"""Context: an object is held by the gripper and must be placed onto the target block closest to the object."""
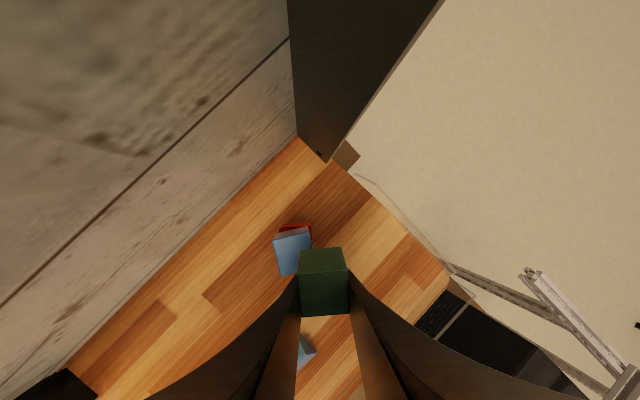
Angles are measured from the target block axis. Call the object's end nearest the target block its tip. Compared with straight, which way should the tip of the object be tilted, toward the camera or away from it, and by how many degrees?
Away from the camera, 12.1°
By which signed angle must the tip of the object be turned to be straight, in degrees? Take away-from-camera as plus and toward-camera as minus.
+12.1°
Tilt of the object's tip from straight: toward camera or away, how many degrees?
Toward, 12.1°
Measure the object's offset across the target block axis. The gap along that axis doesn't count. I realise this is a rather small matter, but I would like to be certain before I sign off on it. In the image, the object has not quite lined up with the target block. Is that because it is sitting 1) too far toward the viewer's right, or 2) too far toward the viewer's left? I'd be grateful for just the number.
1
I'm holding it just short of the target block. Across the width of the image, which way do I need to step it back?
To the left.
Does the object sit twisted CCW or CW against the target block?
It sits twisted 7.6° CW.
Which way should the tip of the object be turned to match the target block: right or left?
Left
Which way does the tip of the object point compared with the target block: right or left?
Right
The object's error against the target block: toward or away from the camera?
Away
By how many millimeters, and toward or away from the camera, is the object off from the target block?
7.9 mm away from the camera.
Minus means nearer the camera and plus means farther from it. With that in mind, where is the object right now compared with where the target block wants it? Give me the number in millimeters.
+7.9 mm
